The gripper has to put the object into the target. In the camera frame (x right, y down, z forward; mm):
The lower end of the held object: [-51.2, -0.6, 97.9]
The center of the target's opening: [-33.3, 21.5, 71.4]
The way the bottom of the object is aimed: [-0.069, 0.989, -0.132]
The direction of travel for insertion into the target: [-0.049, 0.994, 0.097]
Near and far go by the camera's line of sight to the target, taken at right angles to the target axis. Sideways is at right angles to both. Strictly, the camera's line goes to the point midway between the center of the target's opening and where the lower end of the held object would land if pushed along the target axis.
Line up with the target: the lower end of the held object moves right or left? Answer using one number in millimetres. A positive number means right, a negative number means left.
4.2

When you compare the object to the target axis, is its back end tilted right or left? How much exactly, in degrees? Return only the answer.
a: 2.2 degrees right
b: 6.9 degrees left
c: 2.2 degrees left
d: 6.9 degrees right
d

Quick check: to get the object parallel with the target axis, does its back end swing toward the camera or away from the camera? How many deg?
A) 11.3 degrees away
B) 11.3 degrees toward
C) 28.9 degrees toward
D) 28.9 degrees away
B

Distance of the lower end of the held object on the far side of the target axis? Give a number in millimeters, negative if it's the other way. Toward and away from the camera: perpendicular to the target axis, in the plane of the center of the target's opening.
33.9
